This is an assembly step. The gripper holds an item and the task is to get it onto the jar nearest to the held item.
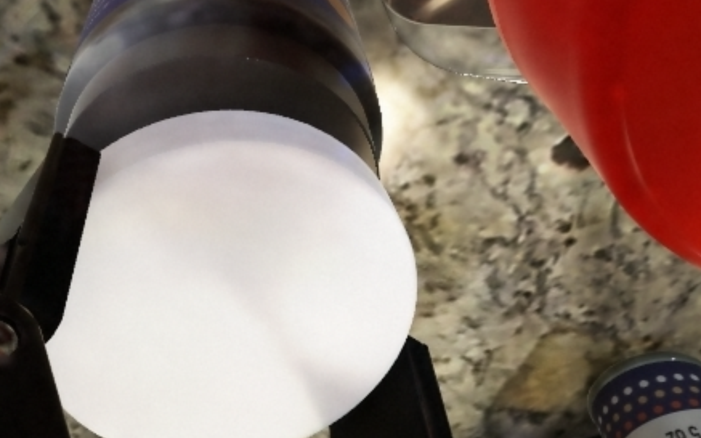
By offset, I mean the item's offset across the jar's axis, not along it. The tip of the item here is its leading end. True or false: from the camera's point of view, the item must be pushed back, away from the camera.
False

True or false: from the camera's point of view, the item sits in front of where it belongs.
False

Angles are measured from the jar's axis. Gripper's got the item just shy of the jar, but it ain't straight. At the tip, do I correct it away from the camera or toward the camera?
Toward

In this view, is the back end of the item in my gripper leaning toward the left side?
No

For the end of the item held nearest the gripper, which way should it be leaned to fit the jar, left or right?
left

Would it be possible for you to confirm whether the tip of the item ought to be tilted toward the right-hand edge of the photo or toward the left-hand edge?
It ought to be tilted toward the right-hand edge.
